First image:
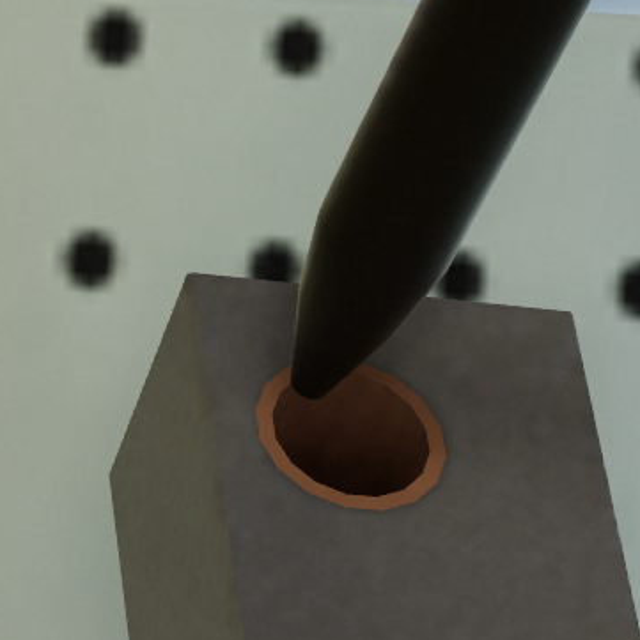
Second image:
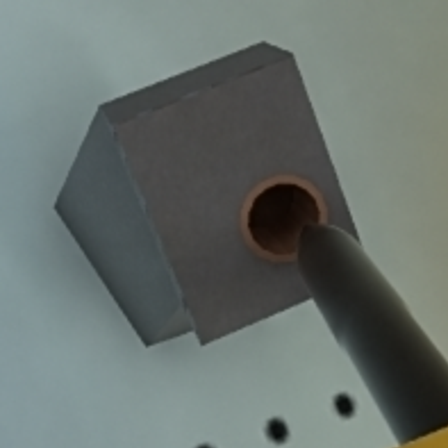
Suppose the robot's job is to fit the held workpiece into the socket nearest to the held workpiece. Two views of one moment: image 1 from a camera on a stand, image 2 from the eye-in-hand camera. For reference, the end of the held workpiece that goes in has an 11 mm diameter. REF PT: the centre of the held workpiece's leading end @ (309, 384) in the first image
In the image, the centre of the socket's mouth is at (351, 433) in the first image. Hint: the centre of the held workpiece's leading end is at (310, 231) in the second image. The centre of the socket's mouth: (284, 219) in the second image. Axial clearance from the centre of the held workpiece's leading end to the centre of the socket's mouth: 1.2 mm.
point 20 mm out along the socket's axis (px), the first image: (424, 269)
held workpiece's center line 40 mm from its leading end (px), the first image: (485, 32)
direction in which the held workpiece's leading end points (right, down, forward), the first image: [-0.38, 0.65, 0.66]
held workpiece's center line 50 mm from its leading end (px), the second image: (378, 330)
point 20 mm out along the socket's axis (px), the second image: (310, 245)
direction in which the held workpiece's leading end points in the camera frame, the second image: [-0.21, -0.25, 0.95]
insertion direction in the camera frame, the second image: [-0.26, -0.20, 0.95]
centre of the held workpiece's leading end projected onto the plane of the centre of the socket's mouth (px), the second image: (308, 230)
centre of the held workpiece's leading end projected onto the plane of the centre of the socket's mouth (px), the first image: (304, 394)
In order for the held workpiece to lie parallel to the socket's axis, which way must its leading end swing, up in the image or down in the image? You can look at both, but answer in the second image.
down
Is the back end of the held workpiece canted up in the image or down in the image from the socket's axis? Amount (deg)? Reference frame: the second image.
down, 3 degrees
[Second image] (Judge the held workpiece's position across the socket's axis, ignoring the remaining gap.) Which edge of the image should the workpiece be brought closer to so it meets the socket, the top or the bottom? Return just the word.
top
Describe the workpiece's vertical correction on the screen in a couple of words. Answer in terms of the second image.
Move it up
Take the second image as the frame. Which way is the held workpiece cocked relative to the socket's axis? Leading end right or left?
right
